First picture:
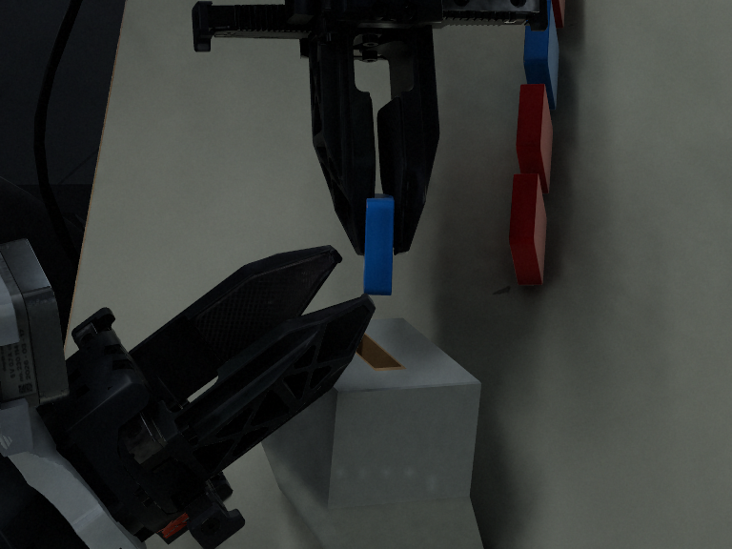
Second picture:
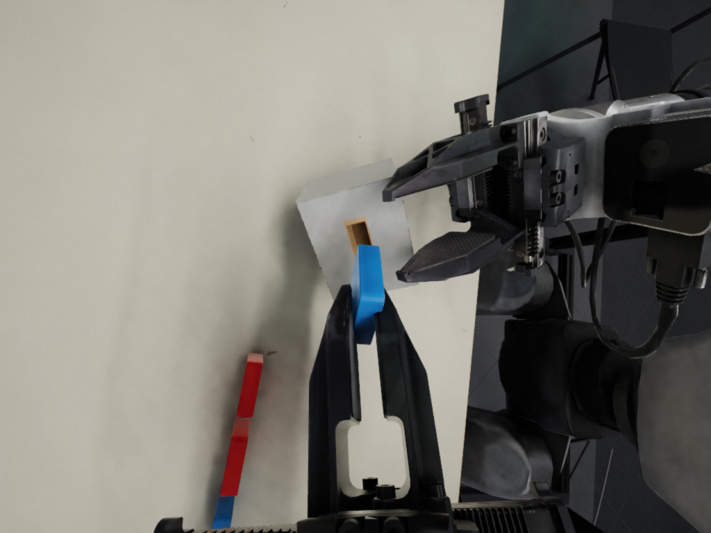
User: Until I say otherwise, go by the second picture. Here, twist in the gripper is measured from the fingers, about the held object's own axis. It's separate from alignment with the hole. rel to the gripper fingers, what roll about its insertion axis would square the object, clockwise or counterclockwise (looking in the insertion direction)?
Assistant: counterclockwise

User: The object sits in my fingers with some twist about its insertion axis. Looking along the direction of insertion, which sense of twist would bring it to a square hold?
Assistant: Counterclockwise

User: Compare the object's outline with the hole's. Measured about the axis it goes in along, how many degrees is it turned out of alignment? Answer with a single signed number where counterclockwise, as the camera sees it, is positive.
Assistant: -23 degrees

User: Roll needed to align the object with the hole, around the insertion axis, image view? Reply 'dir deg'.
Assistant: ccw 23

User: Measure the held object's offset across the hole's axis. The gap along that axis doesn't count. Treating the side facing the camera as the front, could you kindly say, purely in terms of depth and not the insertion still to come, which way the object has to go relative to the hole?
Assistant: Toward the back

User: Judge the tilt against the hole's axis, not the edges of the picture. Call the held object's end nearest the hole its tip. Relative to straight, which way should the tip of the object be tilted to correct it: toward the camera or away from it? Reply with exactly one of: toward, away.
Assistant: away

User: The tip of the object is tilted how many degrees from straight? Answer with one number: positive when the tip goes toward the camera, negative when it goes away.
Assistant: +12°
